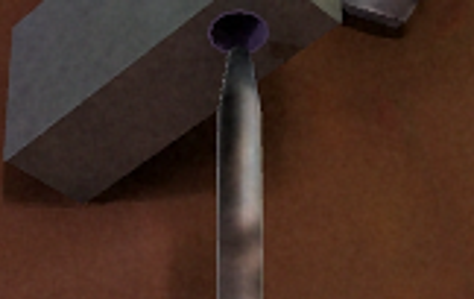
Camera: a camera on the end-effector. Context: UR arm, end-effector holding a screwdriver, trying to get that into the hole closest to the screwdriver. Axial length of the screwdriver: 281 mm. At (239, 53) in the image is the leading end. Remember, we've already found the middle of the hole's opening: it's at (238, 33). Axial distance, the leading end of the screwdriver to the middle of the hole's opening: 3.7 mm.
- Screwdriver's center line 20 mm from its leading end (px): (242, 152)
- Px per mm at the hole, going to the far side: 5.0
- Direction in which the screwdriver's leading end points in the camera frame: [-0.02, -0.84, 0.55]
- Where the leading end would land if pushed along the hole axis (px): (238, 34)
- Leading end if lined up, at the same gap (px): (238, 51)
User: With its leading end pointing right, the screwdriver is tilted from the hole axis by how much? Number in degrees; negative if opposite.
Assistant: 0
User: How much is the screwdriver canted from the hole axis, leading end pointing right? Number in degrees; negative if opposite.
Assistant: 0
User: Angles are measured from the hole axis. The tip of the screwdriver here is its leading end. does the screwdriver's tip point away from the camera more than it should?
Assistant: yes
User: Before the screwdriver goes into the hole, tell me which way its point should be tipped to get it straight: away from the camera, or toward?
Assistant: Toward
